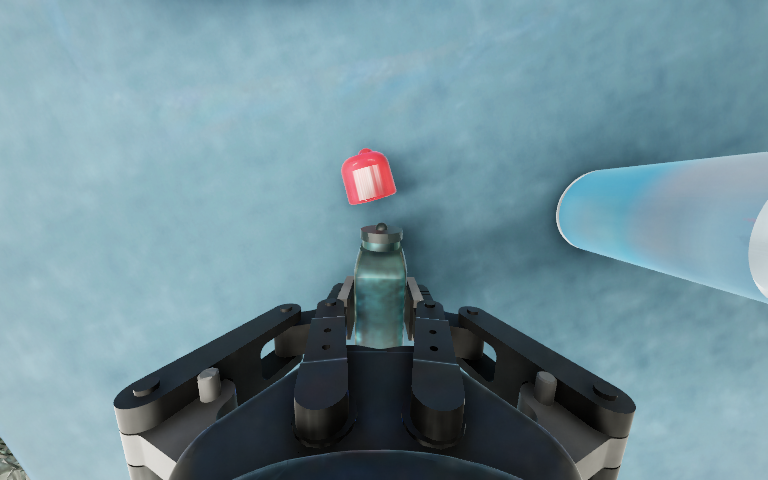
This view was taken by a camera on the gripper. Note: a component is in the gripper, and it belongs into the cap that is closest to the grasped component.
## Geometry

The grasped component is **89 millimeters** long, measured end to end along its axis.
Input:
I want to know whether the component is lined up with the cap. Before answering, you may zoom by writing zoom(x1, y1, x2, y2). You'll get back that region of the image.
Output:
zoom(290, 170, 500, 380)
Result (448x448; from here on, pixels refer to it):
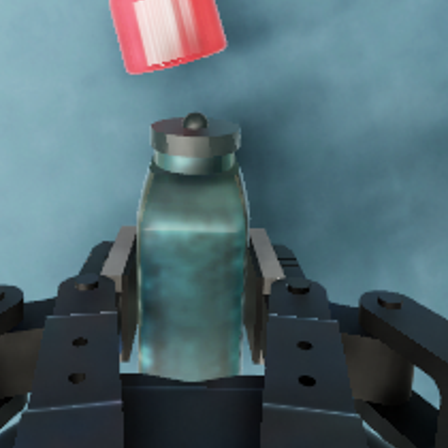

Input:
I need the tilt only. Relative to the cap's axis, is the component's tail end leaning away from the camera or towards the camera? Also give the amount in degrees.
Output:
2° away

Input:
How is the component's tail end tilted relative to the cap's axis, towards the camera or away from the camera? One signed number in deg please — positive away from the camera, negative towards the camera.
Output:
2

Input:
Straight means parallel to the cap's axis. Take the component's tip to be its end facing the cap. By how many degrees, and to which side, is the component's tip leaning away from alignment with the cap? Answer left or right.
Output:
16 degrees, right

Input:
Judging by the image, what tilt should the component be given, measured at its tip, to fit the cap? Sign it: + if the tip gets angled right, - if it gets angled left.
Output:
-16°

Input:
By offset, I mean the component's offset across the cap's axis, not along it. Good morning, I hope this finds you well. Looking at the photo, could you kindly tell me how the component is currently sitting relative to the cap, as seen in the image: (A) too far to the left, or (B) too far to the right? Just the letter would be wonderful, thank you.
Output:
B

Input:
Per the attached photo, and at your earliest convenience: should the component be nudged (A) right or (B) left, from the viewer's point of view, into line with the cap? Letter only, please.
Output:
B

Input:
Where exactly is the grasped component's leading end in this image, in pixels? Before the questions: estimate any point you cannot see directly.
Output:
(195,111)

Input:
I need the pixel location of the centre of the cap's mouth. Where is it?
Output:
(177,60)

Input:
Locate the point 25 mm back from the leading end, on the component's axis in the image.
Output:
(193,201)

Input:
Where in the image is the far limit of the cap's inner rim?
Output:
(177,57)

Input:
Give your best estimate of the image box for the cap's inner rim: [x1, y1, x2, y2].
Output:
[135, 49, 220, 73]

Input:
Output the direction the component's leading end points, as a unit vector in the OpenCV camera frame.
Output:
[0.02, -0.96, -0.27]

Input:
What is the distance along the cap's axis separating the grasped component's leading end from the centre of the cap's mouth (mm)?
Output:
13.1

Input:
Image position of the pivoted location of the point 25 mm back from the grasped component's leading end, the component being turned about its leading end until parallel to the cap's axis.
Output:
(219,199)

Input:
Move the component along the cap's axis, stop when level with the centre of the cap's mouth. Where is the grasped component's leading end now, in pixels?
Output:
(182,62)
